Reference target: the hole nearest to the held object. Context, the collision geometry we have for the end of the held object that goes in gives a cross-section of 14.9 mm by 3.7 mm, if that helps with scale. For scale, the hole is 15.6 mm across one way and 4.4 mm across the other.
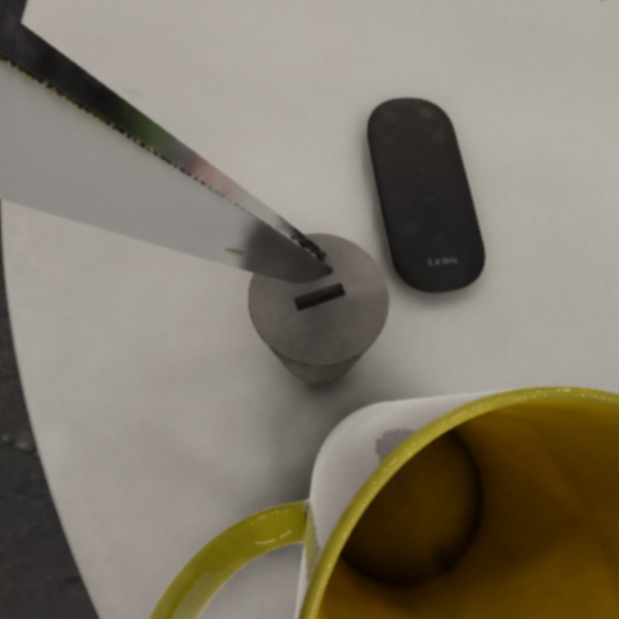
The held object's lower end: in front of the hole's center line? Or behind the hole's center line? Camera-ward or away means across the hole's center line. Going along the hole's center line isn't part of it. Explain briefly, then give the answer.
Bottom at (318, 273), hole at (319, 296)
Gap along the axis ≈ 3.7 mm
Pushed straight in, it lands at (318, 279)
Its miss has a component of 16.9 px away from the viewer
Scale that way ≈ 3.06 px/mm
Offset = 16.9 / 3.06 = 5.5 mm
So: Behind

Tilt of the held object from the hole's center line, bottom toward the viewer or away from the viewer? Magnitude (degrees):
18° away

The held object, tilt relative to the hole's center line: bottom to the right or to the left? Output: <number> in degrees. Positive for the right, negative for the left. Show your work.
Bottom at (318, 273)
50 mm back along its center line: (150, 196)
If it were straight, that would be at (318, 45)
The difference has a component of 178.6 px to the left
At about 9.04 px/mm, that's 178.6 / 9.04 = 19.8 mm
Its tail end leans asin(19.8 / 50) = 23° that way, so its bottom points to the right
So: 23

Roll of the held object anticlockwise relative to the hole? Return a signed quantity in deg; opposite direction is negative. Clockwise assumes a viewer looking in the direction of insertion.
-9
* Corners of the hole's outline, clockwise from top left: (293, 298), (340, 282), (346, 294), (298, 311)
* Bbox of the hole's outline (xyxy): [293, 282, 346, 311]
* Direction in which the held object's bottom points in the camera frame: [0.34, -0.14, 0.93]
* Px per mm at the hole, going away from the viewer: 3.1
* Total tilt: 29°
